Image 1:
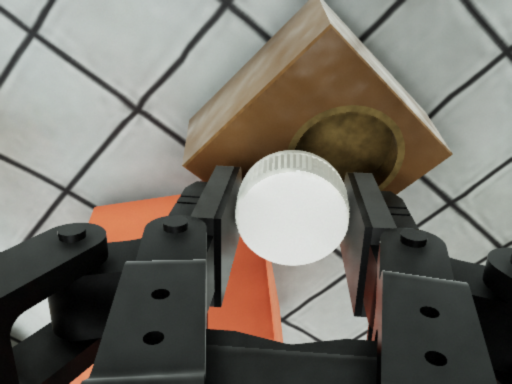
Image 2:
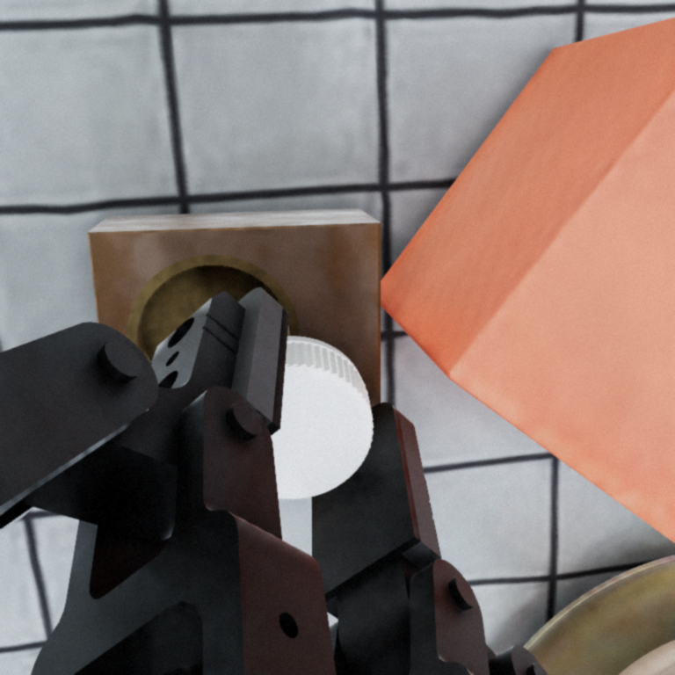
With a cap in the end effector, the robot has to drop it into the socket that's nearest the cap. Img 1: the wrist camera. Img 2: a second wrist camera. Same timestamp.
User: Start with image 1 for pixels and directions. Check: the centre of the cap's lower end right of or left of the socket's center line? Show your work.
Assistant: Leading end at (292, 198), socket at (345, 159)
Gap along the axis ≈ 13.8 mm
Pushed straight in, it lands at (288, 170)
Its miss has a component of 57.9 px left
Scale that way ≈ 3.41 px/mm
Offset = 57.9 / 3.41 = 17.0 mm
Answer: left

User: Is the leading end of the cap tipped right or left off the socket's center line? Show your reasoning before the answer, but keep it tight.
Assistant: Leading end at (292, 198)
10 mm back along its center line: (292, 216)
If it were straight, that would be at (295, 222)
The difference has a component of 2.3 px left
At about 3.87 px/mm, that's 2.3 / 3.87 = 0.6 mm
Its back end leans asin(0.6 / 10) = 3° that way, so its leading end points right
Answer: right

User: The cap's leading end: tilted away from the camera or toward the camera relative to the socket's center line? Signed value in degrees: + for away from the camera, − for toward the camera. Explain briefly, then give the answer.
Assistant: If it were straight, the cap would be seen about 38° from end-on
It's seen about 28° from end-on
Its back end leans 38 - 28 = 10° toward the camera, so its leading end points away from the camera
Answer: +10
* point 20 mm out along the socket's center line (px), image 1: (358, 201)
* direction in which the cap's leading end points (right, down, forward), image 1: [0.07, -0.46, 0.88]
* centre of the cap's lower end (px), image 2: (290, 402)
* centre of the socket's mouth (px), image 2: (214, 339)
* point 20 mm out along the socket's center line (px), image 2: (212, 370)
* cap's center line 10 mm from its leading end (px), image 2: (292, 431)
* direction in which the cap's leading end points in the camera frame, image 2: [-0.10, -0.46, 0.88]
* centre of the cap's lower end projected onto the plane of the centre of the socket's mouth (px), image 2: (285, 378)
